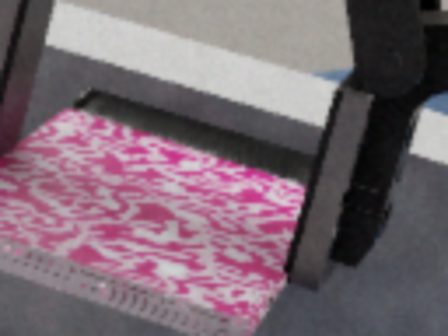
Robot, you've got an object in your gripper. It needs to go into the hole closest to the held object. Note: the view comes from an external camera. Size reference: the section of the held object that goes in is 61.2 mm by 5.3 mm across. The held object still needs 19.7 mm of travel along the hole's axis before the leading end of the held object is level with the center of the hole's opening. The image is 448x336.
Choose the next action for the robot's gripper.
It's lined up and straight, so guide it straight in.
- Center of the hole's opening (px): (221, 141)
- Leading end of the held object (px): (199, 162)
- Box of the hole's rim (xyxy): [73, 87, 373, 195]
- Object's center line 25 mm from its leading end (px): (169, 193)
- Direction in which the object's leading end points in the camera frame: [0.31, -0.17, 0.93]
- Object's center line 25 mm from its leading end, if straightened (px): (168, 193)
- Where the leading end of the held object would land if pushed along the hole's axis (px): (223, 139)
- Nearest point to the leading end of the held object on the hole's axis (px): (198, 164)
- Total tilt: 1°
